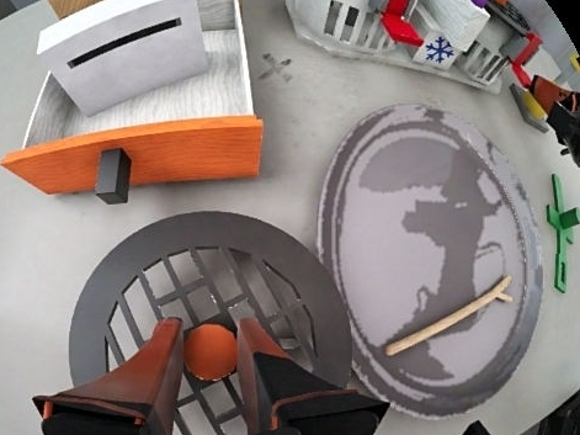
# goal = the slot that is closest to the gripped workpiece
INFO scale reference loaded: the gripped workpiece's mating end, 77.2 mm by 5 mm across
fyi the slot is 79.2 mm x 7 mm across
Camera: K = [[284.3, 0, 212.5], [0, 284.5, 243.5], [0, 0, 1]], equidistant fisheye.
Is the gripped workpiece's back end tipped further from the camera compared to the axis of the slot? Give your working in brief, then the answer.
If it were straight, the gripped workpiece would be seen about 70° from end-on
It's seen about 63° from end-on
Its back end leans 70 - 63 = 7° nearer to the camera, so its leading end points further from the camera
Answer: No
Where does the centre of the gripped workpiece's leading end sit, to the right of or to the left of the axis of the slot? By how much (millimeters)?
Left, 11.3 mm
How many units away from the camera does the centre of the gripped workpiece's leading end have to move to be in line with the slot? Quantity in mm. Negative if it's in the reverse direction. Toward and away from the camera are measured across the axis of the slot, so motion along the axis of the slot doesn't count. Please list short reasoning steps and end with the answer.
Leading end at [150, 226], slot at [122, 41]
Gap along the axis ≈ 131.6 mm
Pushed straight in, it lands at [114, 75]
Its miss has a component of 30.8 px further from the camera
Scale that way ≈ 1.01 px/mm
Offset = 30.8 / 1.01 = 30.5 mm
Answer: -30.5
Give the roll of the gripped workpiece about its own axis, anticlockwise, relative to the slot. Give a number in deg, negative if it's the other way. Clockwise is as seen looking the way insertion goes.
-9
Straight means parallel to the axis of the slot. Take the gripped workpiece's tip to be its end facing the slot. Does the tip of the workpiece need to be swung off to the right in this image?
Yes.
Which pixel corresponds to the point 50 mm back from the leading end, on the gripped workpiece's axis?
[188, 307]
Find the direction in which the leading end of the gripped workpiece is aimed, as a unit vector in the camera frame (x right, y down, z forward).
[-0.45, -0.84, 0.30]
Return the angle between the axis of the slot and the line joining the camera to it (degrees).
32°
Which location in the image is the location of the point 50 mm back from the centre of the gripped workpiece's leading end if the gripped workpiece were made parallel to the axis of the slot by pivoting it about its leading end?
[176, 313]
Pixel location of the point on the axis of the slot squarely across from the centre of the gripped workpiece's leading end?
[165, 197]
